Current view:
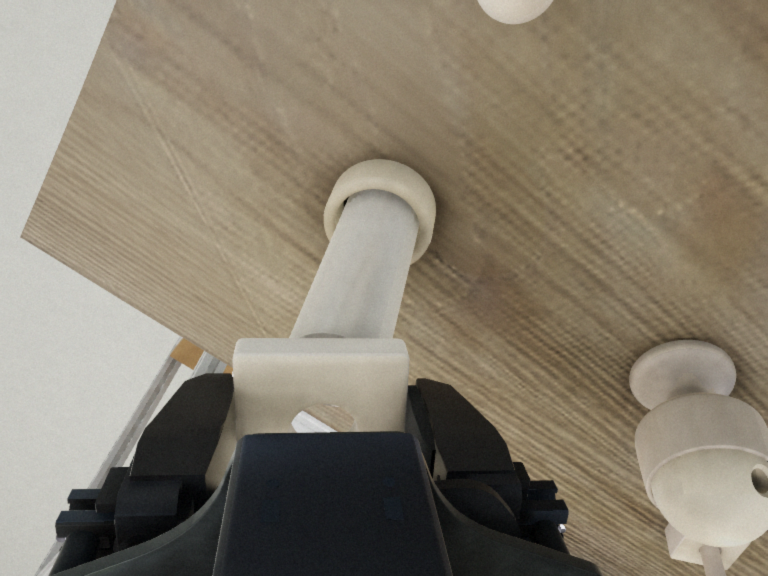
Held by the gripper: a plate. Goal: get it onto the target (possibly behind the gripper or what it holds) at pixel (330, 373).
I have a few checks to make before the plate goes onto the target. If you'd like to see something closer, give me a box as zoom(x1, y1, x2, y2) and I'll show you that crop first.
zoom(190, 290, 460, 560)
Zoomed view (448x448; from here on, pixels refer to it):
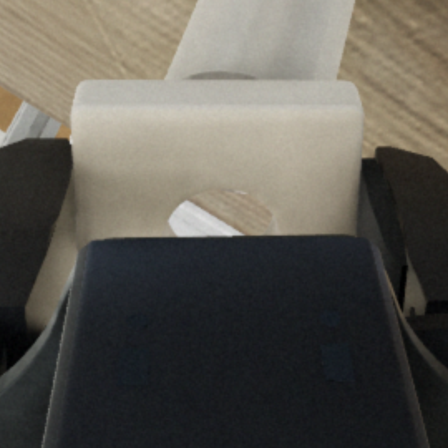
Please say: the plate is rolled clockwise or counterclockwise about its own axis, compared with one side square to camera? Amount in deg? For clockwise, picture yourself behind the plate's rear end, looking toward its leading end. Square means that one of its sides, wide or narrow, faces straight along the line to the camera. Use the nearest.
2 degrees clockwise
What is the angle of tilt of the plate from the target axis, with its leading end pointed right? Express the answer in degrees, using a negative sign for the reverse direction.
-10
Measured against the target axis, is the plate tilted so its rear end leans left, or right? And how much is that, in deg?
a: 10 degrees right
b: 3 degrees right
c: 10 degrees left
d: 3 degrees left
a
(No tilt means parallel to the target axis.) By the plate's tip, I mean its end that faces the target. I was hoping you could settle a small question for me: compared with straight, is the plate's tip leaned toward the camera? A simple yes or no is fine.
No
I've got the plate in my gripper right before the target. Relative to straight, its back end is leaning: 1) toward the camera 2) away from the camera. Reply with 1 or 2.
1
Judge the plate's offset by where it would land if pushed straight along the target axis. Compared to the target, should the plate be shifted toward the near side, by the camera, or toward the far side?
Toward the near side, 2.1 mm.
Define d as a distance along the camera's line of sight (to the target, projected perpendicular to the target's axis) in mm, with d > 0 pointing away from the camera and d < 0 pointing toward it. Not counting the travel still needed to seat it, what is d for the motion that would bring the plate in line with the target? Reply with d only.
-2.1
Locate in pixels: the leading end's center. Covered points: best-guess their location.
[218, 203]
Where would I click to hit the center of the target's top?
[233, 138]
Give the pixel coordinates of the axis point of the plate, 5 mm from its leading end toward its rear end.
[218, 220]
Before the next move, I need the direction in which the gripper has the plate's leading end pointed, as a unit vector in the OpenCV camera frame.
[-0.10, -0.37, 0.92]
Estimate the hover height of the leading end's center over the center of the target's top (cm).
1.27
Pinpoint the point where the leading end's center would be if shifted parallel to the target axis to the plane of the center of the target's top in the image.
[234, 147]
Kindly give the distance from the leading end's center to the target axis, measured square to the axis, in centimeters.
0.22
